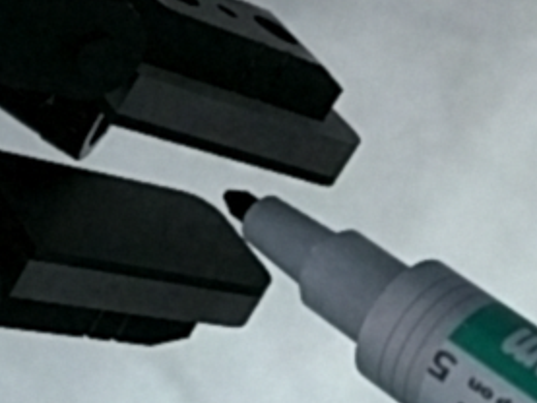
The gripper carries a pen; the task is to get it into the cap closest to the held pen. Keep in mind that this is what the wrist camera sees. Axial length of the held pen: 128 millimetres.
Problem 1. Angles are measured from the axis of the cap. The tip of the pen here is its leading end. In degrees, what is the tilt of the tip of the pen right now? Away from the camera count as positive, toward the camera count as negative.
+33°
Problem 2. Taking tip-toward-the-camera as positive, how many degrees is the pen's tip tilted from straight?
-33 degrees
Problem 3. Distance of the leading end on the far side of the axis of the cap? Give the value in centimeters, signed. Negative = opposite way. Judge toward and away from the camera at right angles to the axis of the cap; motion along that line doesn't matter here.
0.00
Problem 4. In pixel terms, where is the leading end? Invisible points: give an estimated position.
(226, 194)
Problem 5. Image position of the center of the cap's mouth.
(114, 108)
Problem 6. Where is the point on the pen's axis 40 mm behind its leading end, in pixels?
(456, 356)
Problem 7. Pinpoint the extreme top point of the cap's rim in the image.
(139, 70)
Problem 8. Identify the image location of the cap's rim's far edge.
(119, 111)
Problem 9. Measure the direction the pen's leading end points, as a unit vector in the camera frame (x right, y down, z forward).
[-0.75, -0.44, 0.50]
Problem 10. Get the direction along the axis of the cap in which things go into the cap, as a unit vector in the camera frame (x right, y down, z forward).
[-0.84, -0.53, -0.06]
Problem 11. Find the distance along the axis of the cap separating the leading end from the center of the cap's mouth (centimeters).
1.81 cm
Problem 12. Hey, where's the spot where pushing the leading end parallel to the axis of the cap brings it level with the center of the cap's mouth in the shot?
(107, 119)
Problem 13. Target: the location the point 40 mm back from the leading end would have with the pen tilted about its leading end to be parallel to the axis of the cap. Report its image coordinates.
(487, 355)
